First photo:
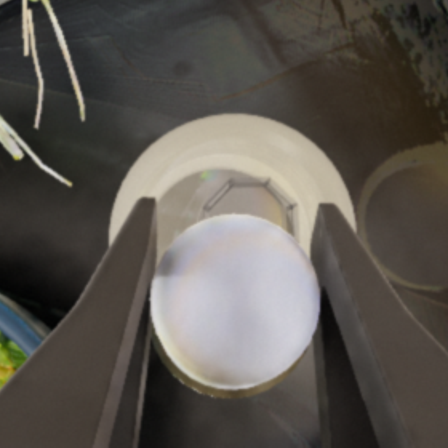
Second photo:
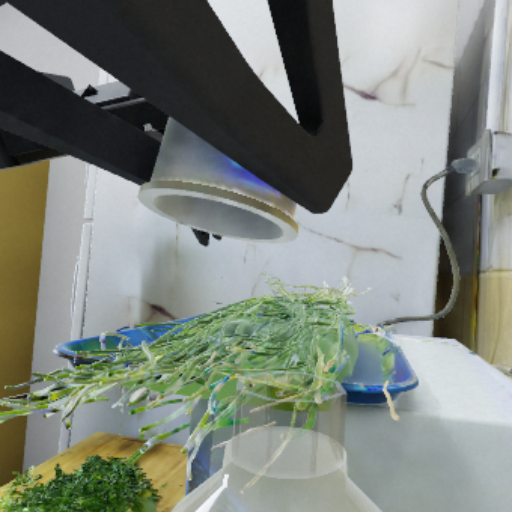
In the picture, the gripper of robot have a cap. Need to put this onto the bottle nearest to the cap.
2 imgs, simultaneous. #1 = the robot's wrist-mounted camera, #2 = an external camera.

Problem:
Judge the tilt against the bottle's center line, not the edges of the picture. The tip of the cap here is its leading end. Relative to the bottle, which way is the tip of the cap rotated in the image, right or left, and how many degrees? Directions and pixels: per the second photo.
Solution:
Left, 8.5 degrees
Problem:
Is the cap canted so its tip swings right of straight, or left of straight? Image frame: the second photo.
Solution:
Left
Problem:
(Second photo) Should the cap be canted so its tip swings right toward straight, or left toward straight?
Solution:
Right
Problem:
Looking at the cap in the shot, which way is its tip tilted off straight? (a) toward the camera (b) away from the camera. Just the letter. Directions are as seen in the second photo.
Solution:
a
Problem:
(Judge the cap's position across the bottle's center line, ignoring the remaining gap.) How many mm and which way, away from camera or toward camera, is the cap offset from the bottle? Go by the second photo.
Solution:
7.7 mm toward the camera.
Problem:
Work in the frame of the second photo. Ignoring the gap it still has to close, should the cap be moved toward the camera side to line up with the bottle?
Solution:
No
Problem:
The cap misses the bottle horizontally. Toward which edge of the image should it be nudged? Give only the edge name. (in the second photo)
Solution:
right
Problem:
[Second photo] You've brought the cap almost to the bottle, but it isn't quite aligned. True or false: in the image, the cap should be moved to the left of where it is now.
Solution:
False
